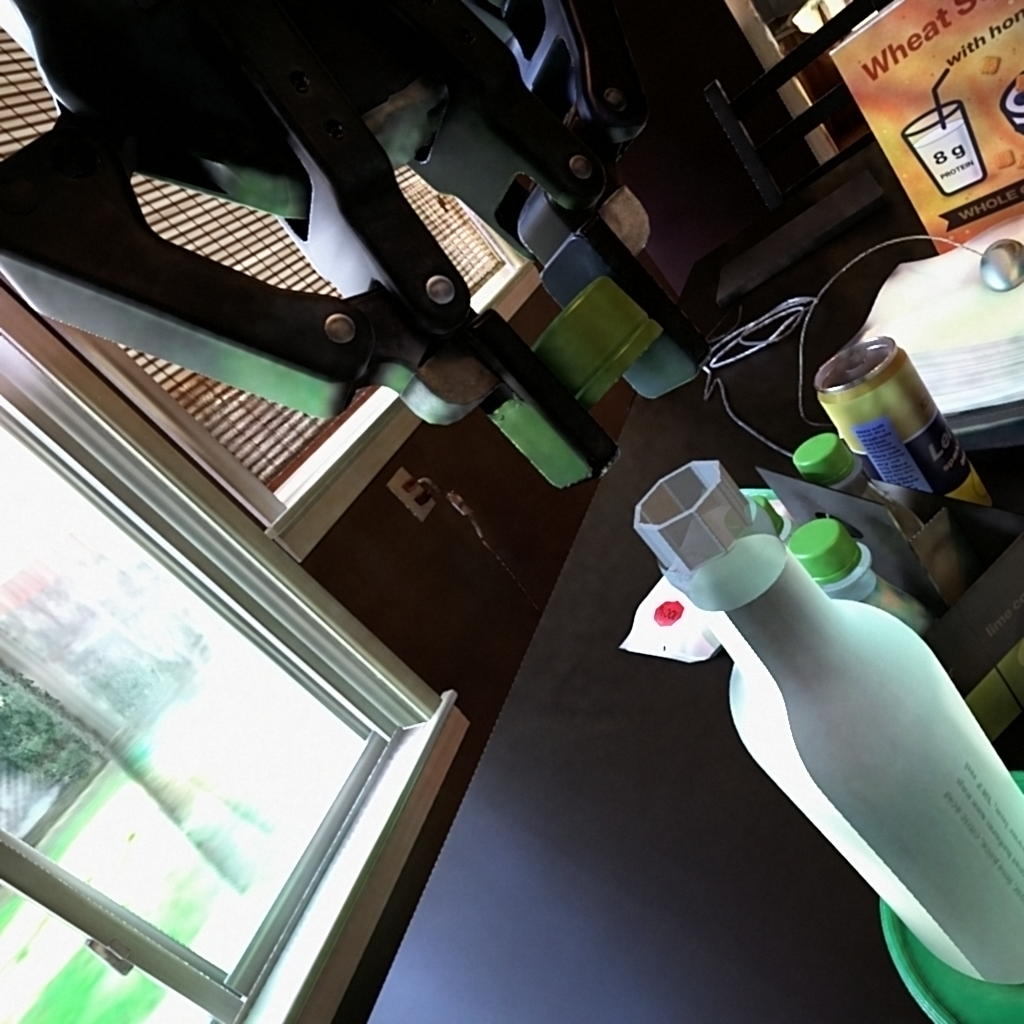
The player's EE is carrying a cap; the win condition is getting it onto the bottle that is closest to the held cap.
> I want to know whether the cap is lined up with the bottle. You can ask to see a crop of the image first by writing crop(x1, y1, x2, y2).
crop(480, 270, 830, 620)
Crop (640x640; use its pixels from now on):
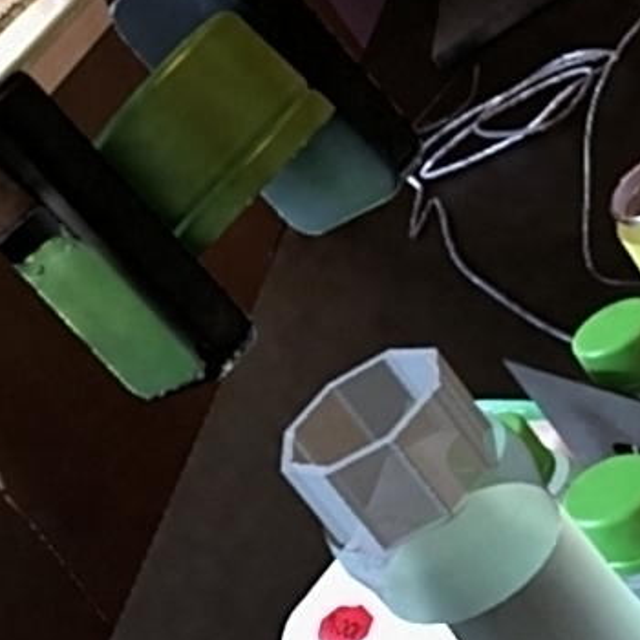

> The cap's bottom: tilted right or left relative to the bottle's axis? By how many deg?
9° right

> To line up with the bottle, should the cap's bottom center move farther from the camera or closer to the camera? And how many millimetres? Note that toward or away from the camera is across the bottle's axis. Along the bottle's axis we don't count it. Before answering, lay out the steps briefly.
Bottom at x=246, y=203, bottle at x=357, y=410
Gap along the axis ≈ 26.8 mm
Pushed straight on, it lands at x=379, y=379
Its miss has a component of 12.0 px farther from the camera
Scale that way ≈ 3.62 px/mm
Offset = 12.0 / 3.62 = 3.3 mm
Answer: 3.3 mm closer

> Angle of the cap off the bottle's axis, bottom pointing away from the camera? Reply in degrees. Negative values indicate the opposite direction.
-14
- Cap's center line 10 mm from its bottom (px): x=181, y=141
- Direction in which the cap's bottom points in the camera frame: [0.73, 0.68, 0.04]
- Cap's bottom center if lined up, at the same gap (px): x=220, y=233
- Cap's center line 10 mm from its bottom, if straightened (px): x=192, y=133
